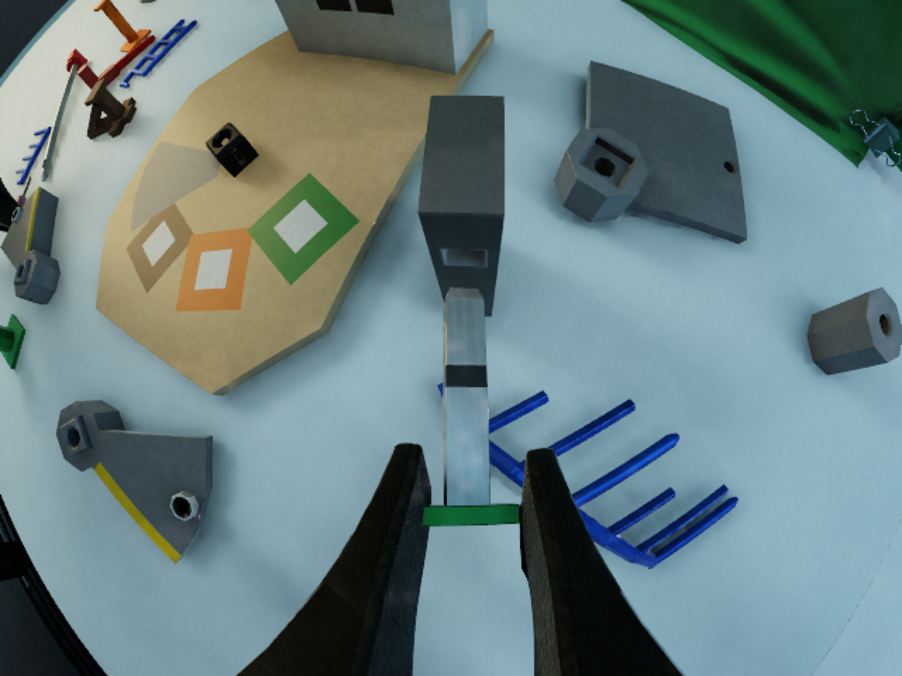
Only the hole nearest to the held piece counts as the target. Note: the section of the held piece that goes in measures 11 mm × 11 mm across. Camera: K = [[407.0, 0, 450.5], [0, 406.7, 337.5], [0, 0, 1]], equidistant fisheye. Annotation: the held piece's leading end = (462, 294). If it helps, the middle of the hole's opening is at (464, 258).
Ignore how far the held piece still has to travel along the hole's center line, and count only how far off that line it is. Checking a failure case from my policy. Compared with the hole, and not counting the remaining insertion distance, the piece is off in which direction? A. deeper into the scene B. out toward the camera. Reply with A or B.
A

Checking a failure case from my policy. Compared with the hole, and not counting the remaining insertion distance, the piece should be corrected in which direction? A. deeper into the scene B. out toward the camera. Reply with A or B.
B

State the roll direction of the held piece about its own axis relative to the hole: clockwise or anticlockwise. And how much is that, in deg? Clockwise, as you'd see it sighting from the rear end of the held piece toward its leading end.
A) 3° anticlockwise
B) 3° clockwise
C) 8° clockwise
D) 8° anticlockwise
C

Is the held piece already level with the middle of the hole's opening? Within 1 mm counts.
No
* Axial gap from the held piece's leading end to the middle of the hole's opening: 10.6 mm

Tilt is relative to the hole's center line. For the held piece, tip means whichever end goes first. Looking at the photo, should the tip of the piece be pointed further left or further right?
It should be pointed further right.

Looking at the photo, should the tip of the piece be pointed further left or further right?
It should be pointed further right.

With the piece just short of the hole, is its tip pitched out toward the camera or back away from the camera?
Back away from the camera
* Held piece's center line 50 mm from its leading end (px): (465, 465)

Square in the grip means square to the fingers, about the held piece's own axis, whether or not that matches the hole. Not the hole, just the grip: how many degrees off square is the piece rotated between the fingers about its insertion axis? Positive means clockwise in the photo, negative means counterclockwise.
10°

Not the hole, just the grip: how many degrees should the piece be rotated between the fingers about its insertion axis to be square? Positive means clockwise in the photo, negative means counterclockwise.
-10°
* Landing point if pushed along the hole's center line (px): (464, 261)

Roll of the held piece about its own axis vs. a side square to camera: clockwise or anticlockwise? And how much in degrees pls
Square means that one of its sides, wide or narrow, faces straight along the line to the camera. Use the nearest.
Clockwise, 6°
